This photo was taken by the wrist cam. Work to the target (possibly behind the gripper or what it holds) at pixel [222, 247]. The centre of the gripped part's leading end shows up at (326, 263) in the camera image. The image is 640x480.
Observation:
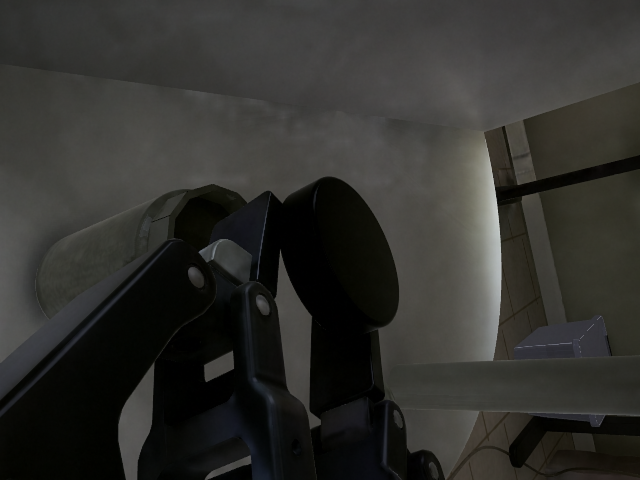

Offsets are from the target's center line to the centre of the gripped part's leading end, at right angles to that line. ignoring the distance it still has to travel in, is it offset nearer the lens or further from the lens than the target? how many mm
further from the lens, 13.3 mm
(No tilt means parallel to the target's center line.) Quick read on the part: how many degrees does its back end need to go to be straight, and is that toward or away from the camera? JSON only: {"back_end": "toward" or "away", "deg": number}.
{"back_end": "toward", "deg": 12}
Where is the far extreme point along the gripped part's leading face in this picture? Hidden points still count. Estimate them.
(358, 255)
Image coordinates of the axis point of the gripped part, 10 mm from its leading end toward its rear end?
(355, 250)
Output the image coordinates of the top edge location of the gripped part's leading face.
(298, 191)
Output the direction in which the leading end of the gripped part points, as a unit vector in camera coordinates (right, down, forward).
[-0.81, 0.37, 0.46]
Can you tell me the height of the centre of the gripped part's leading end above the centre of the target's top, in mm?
27.8 mm
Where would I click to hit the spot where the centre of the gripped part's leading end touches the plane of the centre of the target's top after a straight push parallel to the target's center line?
(261, 276)
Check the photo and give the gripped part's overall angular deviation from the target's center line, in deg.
15°
